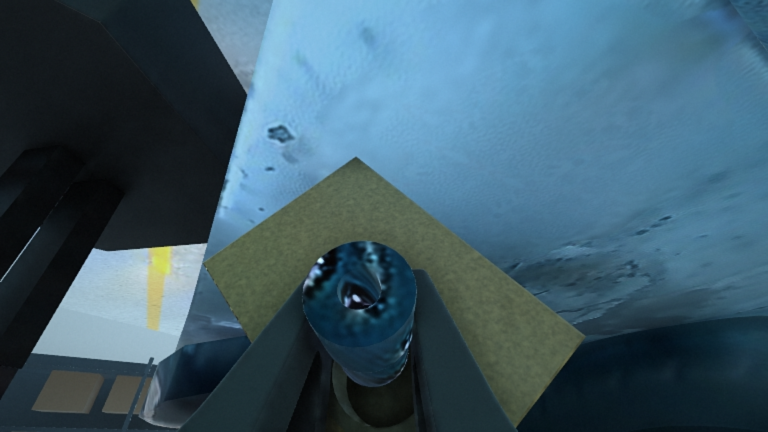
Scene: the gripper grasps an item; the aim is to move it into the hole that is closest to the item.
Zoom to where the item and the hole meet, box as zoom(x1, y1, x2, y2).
zoom(260, 192, 500, 432)
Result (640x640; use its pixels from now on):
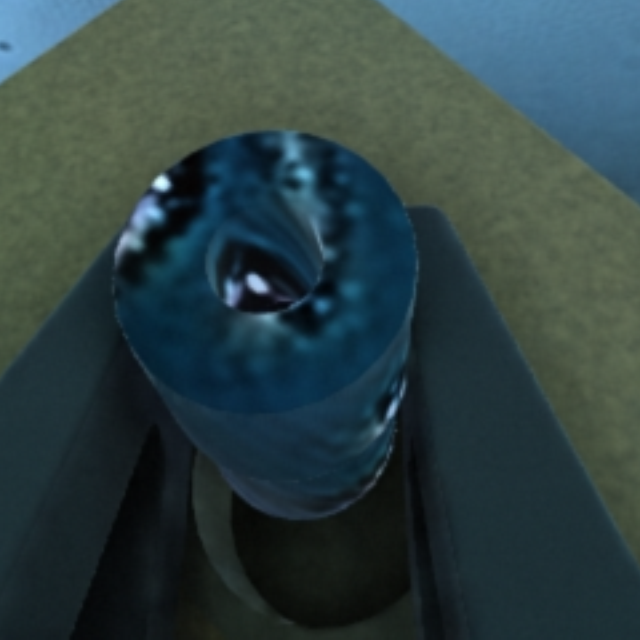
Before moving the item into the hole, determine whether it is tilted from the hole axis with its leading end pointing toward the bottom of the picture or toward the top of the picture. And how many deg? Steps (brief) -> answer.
Leading end at (303, 418)
30 mm back along its center line: (268, 273)
If it were straight, that would be at (238, 304)
The difference has a component of 30.1 px toward the top of the picture
At about 16.04 px/mm, that's 30.1 / 16.04 = 1.9 mm
Its tail end leans asin(1.9 / 30) = 4° that way, so its leading end points toward the bottom of the picture
=> 4° down
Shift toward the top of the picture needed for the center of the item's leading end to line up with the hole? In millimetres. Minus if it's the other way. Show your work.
Leading end at (303, 418), hole at (321, 473)
Gap along the axis ≈ 1.4 mm
Pushed straight in, it lands at (305, 422)
Its miss has a component of 51.5 px toward the top of the picture
Scale that way ≈ 12.17 px/mm
Offset = 51.5 / 12.17 = 4.2 mm
=> -4.2
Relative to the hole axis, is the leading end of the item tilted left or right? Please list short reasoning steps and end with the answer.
Leading end at (303, 418)
30 mm back along its center line: (268, 273)
If it were straight, that would be at (238, 304)
The difference has a component of 28.0 px right
At about 16.3 px/mm, that's 28.0 / 16.3 = 1.7 mm
Its tail end leans asin(1.7 / 30) = 3° that way, so its leading end points left
=> Left
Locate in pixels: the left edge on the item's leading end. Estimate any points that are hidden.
(211, 419)
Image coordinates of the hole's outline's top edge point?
(321, 341)
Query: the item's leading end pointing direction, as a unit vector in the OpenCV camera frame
[0.05, 0.62, 0.79]
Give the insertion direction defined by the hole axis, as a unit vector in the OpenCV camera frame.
[0.10, 0.56, 0.82]
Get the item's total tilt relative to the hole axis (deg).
5
